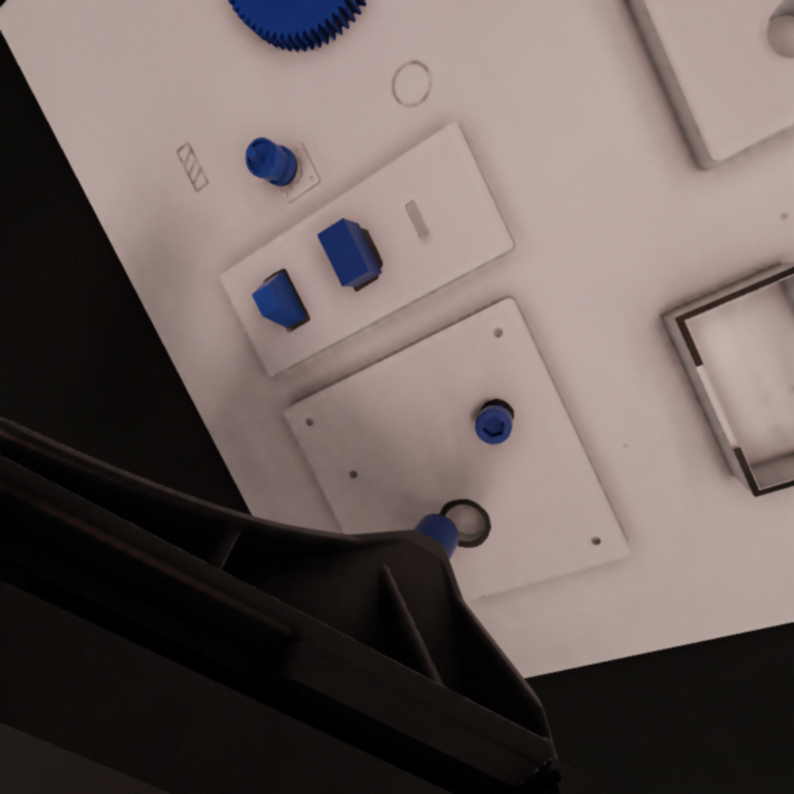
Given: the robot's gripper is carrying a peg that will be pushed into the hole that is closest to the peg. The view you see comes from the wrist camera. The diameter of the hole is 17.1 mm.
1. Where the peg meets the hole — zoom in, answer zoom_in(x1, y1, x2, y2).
zoom_in(380, 430, 530, 580)
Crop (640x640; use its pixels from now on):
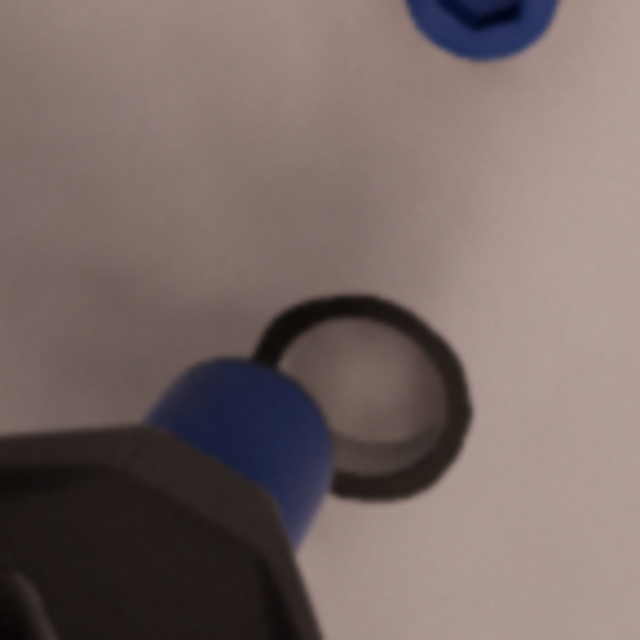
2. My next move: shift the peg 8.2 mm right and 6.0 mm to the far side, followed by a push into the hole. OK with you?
Not yet. Swing the peg's back end 4 deg right and 3 deg to the far side, pivoting on its leading end. Then make that move, and guide it straight in.
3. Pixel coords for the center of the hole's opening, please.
(359, 399)
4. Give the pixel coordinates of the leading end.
(243, 446)
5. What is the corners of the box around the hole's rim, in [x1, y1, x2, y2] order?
[274, 318, 447, 480]
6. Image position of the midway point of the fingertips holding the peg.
(120, 557)
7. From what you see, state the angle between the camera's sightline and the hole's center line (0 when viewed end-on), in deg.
28 deg
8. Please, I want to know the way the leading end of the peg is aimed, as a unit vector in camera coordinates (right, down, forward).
[0.33, -0.12, 0.94]
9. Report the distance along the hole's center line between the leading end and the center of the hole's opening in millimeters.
27.6 mm
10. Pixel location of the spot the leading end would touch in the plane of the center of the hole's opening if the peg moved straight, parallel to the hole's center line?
(300, 314)
